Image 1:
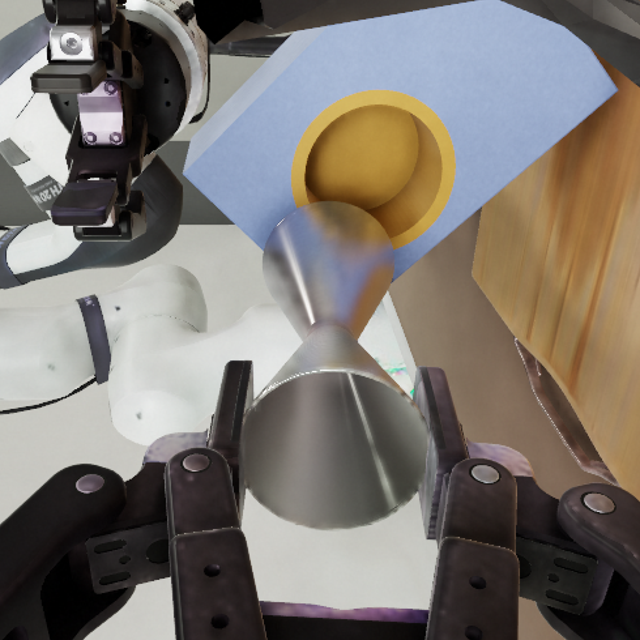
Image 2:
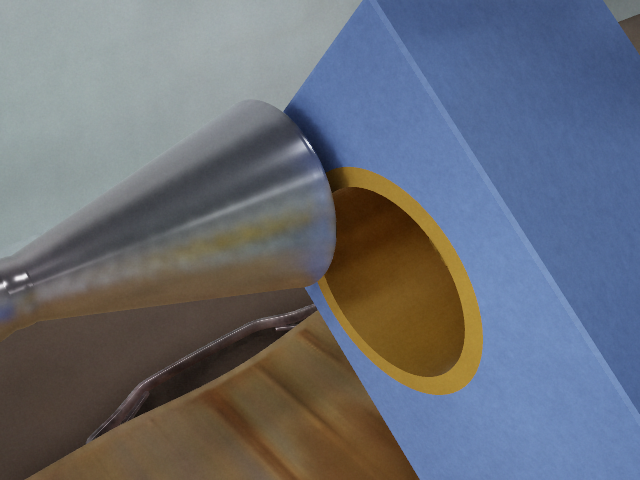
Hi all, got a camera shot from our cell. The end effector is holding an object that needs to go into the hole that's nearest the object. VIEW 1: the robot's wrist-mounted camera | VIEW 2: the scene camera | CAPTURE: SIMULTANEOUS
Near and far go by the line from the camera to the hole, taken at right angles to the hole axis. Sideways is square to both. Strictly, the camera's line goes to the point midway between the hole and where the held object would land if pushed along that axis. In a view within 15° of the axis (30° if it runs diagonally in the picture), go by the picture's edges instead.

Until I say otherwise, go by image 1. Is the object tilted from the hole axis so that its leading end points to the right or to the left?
Right
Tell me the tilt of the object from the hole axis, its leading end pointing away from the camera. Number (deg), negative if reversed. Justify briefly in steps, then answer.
Leading end at [328, 265]
50 mm back along its center line: [329, 323]
If it were straight, that would be at [347, 328]
The difference has a component of 11.4 px nearer to the camera
At about 2.95 px/mm, that's 11.4 / 2.95 = 3.9 mm
Its tail end leans asin(3.9 / 50) = 4° that way, so its leading end points further from the camera
So: 4
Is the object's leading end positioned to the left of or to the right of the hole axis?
Left
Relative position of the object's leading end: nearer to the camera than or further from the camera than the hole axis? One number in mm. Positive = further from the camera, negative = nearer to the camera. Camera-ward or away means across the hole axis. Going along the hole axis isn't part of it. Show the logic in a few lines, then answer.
Image 1: leading end at [328, 265], hole at [373, 176]
Image 2: leading end at [271, 195], hole at [383, 284]
Let g be the gap along the axis, d the offset away from image 1's camera, and s the offset to the right in image 1
s ≈ -27.5 mm
In image 1 it looks 17.1 mm out along the axis: 0.32 g + 0.93 d + 0.16 s = 17.1
In image 2 it looks 11.8 mm out along the axis: 0.85 g + 0.5 d + 0.18 s = 11.8
Solving: g = 7.7 mm, d = 20.5 mm
So: 20.5
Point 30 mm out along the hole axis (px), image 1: [390, 202]
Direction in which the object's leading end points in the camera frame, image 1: [0.04, -0.44, 0.90]
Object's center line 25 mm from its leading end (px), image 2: [183, 228]
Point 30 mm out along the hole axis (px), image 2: [281, 347]
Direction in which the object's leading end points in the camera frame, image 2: [0.75, -0.33, 0.57]
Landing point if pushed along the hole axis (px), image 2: [295, 184]
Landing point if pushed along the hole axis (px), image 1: [325, 257]
